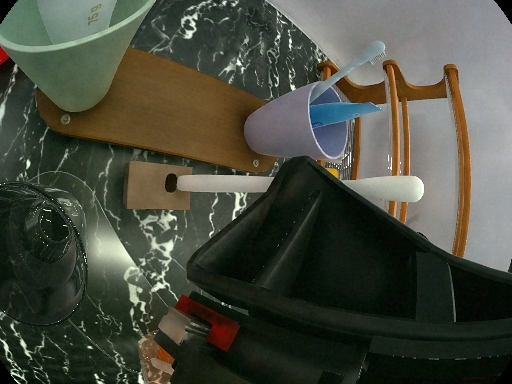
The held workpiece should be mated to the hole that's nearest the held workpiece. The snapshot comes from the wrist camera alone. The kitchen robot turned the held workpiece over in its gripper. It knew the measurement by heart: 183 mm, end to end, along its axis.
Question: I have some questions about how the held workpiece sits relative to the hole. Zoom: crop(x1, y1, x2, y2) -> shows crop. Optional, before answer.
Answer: crop(140, 130, 240, 230)
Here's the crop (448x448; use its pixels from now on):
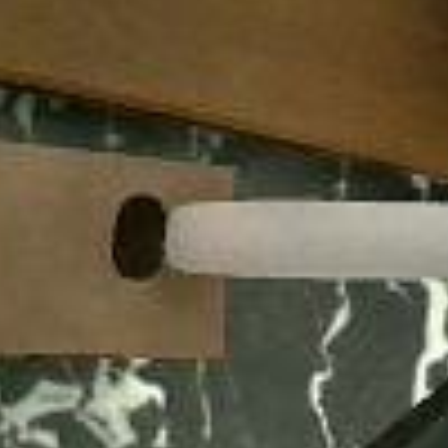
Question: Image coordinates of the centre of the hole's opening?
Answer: (139, 237)
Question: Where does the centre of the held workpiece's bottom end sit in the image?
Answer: (170, 237)
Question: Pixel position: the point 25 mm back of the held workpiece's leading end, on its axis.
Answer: (240, 238)
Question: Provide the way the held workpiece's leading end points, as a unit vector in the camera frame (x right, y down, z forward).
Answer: [-0.80, -0.04, 0.60]
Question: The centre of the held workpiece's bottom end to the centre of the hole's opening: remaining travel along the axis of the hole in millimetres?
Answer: Hard to tell from this far: probably 0 to 3 mm. A closer look would settle it.
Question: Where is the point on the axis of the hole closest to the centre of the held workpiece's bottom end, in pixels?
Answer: (140, 237)
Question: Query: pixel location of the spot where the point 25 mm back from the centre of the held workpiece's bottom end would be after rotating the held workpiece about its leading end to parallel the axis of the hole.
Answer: (215, 240)
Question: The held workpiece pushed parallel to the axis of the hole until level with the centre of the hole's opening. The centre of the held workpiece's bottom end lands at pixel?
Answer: (170, 237)
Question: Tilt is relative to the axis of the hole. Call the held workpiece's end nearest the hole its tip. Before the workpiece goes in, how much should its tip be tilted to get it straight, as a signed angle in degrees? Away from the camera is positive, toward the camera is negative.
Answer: +12°
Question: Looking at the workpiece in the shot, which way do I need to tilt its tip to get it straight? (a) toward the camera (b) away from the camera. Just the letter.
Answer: b
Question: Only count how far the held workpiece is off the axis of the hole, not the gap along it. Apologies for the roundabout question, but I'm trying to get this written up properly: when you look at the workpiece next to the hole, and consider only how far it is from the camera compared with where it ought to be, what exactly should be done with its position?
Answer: Move it closer to the camera
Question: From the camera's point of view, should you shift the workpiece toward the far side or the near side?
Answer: The near side
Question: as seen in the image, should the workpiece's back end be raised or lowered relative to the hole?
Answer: it should be lowered.
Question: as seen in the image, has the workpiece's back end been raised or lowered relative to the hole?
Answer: it's been raised.
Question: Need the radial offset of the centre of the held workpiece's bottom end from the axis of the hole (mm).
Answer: 6.7 mm
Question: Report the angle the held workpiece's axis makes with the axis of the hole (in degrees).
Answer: 12°
